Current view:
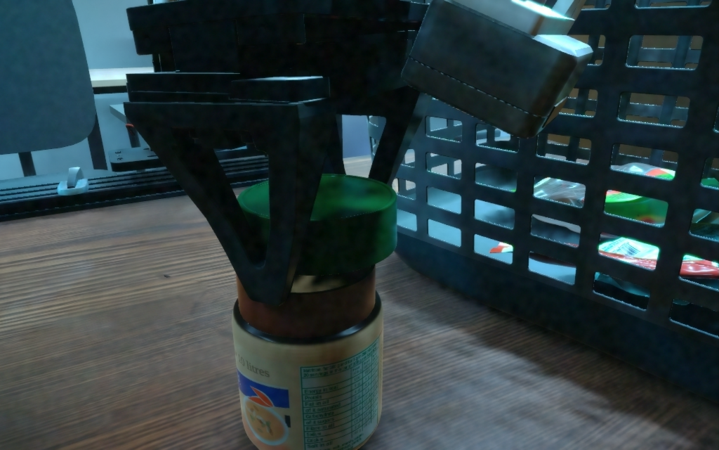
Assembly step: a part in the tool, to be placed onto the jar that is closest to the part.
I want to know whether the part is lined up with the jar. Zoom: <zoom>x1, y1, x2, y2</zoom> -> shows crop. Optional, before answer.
<zoom>190, 100, 490, 400</zoom>
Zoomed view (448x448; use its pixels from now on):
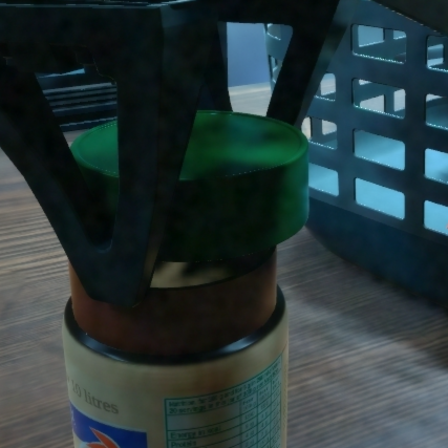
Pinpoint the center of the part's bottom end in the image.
(193, 210)
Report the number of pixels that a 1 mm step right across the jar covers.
3.5
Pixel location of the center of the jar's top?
(173, 239)
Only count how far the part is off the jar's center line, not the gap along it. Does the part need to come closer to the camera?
Yes.
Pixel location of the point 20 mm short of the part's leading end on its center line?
(190, 143)
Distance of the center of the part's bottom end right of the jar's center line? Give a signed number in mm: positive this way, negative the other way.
5.8
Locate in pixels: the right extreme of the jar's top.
(277, 234)
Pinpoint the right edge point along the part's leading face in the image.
(307, 205)
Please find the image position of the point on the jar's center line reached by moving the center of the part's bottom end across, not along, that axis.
(172, 215)
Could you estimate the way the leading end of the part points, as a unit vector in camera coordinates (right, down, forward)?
[0.01, 0.93, 0.36]
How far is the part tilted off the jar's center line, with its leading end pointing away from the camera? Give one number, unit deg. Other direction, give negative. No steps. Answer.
-1
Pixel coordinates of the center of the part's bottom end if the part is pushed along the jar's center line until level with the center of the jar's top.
(193, 234)
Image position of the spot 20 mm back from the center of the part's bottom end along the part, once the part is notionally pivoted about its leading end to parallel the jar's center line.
(190, 144)
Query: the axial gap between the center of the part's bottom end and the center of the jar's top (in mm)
7.4 mm
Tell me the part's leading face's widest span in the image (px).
234 px
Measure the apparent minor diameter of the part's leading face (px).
90 px
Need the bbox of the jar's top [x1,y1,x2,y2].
[67, 199, 276, 290]
